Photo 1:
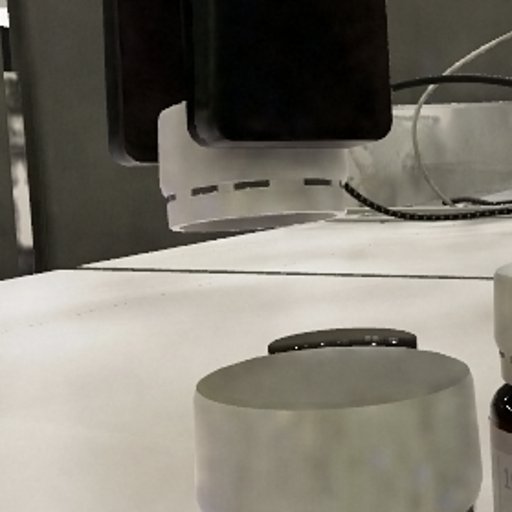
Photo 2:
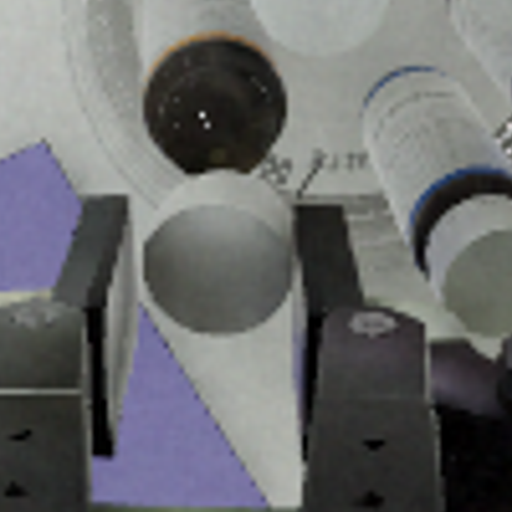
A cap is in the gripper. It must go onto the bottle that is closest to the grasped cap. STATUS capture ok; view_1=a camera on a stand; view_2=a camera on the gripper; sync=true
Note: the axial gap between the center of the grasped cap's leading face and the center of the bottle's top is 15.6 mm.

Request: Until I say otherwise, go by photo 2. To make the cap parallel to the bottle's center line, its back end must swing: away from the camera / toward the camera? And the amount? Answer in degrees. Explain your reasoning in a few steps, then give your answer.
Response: Leading end at [225, 233]
10 mm back along its center line: [218, 261]
If it were straight, that would be at [229, 265]
The difference has a component of 4.3 px toward the camera
At about 6.05 px/mm, that's 4.3 / 6.05 = 0.7 mm
Its back end leans asin(0.7 / 10) = 4° that way, so its leading end points away from the camera
Answer: 4 degrees away
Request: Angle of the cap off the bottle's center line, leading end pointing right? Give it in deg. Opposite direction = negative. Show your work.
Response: Leading end at [225, 233]
10 mm back along its center line: [218, 261]
If it were straight, that would be at [229, 265]
The difference has a component of 10.5 px left
At about 7.05 px/mm, that's 10.5 / 7.05 = 1.5 mm
Its back end leans asin(1.5 / 10) = 9° that way, so its leading end points right
Answer: 9
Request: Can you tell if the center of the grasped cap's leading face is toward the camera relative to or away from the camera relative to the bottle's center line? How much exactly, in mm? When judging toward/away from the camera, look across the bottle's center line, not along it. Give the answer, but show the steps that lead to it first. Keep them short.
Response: Photo 2: leading end at [225, 233], bottle at [218, 131]
Photo 1: leading end at [258, 222], bottle at [342, 341]
Let g be the gap along the axis, d the offset away from photo 2's camera, and s the offset to the right in photo 2
s ≈ -1.1 mm
In photo 2 it looks 15.5 mm out along the axis: 0.39 g + 0.92 d + 0.01 s = 15.5
In photo 1 it looks 14.4 mm out along the axis: 0.98 g - 0.11 d - 0.15 s = 14.4
Solving: g = 15.7 mm, d = 10.2 mm
Answer: 10.2 mm away
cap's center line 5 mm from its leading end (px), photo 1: [255, 179]
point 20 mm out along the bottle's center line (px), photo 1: [333, 178]
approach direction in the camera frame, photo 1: [0.06, 1.00, 0.07]
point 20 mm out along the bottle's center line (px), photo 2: [226, 184]
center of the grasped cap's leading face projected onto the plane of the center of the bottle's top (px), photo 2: [219, 189]
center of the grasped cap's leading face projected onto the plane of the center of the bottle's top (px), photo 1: [267, 354]
